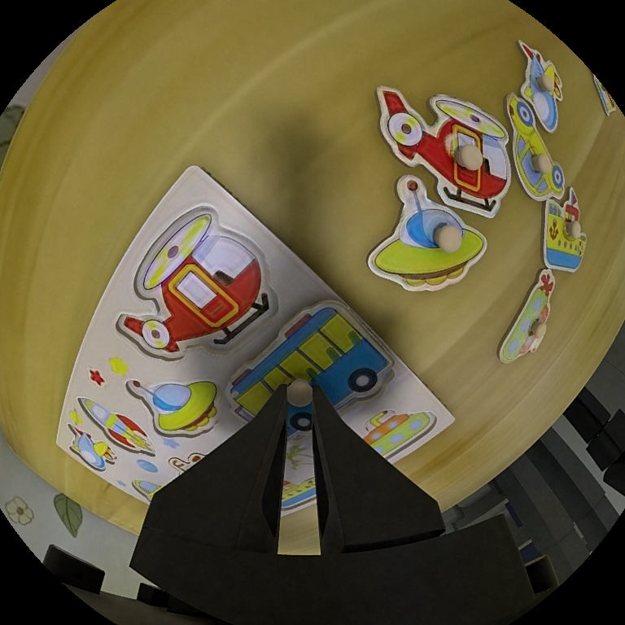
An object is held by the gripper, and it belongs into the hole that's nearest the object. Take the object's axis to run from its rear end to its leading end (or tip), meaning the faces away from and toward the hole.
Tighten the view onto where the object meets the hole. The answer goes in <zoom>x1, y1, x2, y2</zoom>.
<zoom>210, 170, 550, 510</zoom>
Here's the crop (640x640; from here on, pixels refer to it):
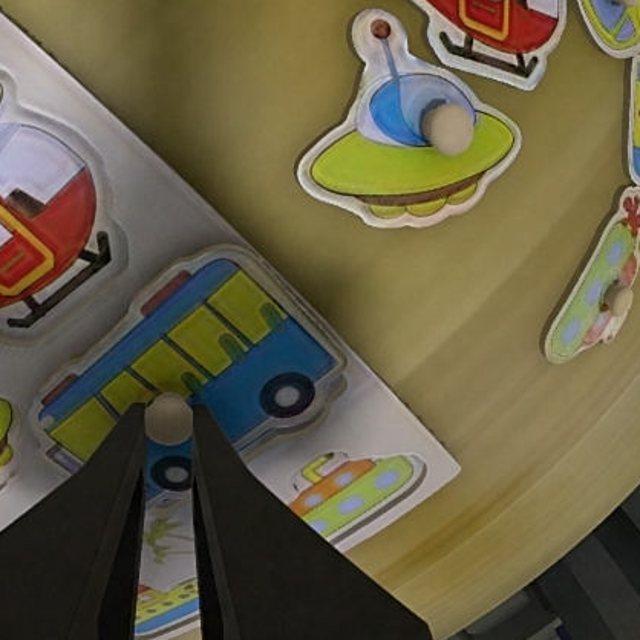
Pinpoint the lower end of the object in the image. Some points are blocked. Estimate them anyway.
[172, 402]
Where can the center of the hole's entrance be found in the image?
[194, 432]
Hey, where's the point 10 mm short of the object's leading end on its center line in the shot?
[170, 427]
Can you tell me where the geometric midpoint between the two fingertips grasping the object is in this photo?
[169, 422]
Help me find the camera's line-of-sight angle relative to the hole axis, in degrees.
43 deg
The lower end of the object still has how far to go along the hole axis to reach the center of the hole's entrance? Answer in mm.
4.2 mm
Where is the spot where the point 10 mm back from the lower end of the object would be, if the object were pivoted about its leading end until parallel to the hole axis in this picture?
[175, 429]
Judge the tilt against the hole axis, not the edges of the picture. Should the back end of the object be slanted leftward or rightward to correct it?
It should be slanted rightward.
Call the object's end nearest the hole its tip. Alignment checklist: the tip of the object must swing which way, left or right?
left
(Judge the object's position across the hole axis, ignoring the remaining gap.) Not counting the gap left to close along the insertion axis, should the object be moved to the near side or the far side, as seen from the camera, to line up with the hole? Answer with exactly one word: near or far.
far
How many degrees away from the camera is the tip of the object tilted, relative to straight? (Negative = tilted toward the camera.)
5°
